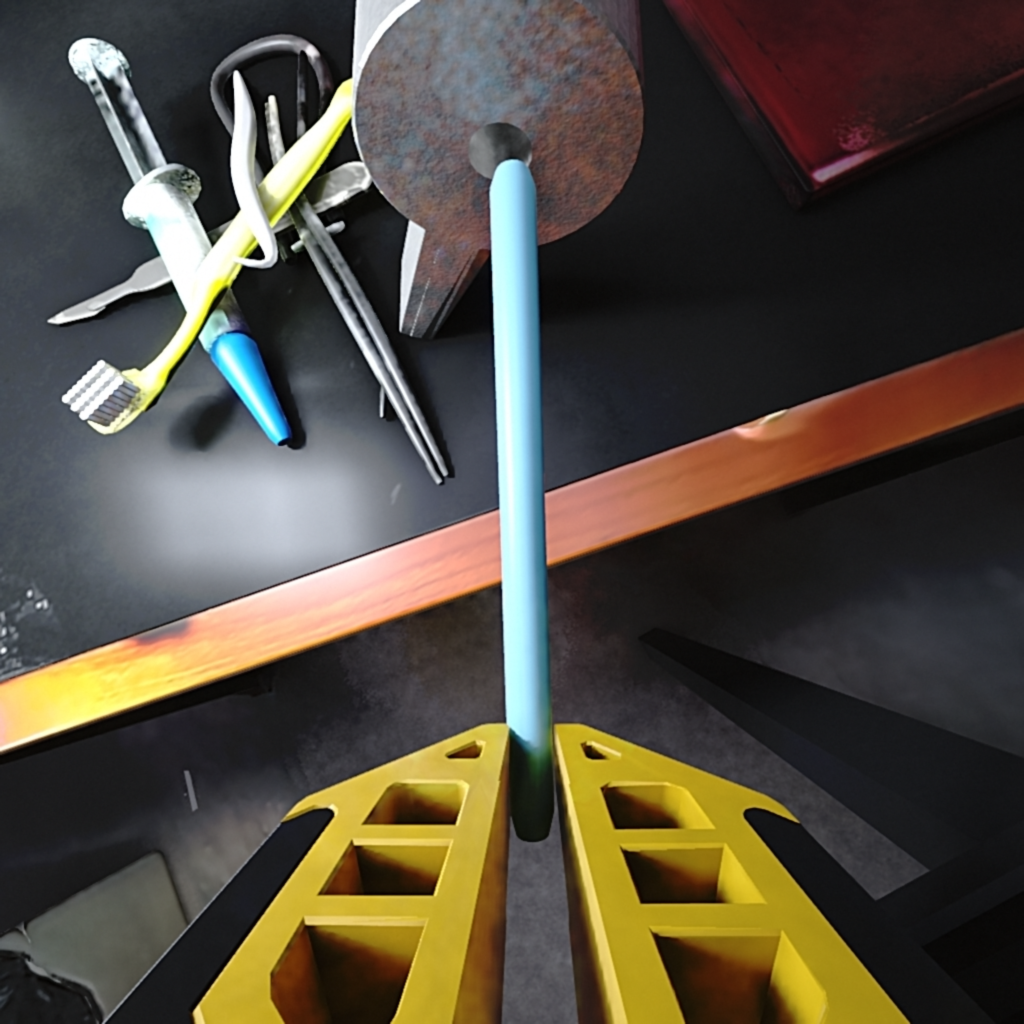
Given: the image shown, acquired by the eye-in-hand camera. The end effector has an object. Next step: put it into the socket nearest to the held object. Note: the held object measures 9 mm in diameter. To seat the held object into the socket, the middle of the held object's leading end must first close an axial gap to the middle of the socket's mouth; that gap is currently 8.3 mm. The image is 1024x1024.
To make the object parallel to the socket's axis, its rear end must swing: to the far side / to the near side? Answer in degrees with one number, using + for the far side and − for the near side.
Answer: -4
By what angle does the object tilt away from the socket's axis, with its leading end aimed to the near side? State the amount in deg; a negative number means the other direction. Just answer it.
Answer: 4
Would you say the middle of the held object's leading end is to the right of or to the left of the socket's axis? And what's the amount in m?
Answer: right, 0.003 m
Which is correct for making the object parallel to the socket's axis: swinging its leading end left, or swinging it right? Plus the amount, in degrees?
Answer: right, 1°
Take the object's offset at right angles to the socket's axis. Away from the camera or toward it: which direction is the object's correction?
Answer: Away from the camera.
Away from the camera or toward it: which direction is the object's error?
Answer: Toward the camera.
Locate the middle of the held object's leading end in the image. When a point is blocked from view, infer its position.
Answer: [512, 174]
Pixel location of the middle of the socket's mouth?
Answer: [500, 153]
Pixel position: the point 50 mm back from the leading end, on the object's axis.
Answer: [520, 418]
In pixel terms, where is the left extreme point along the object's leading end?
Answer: [493, 174]
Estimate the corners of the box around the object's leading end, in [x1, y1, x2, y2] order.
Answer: [493, 158, 532, 189]
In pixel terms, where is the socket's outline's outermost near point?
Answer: [499, 122]
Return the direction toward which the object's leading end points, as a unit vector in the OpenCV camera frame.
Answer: [-0.03, -0.99, 0.10]
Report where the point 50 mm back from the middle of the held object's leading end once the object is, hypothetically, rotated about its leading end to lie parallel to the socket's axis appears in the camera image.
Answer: [515, 412]
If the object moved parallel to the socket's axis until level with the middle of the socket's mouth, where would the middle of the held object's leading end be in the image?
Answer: [512, 138]
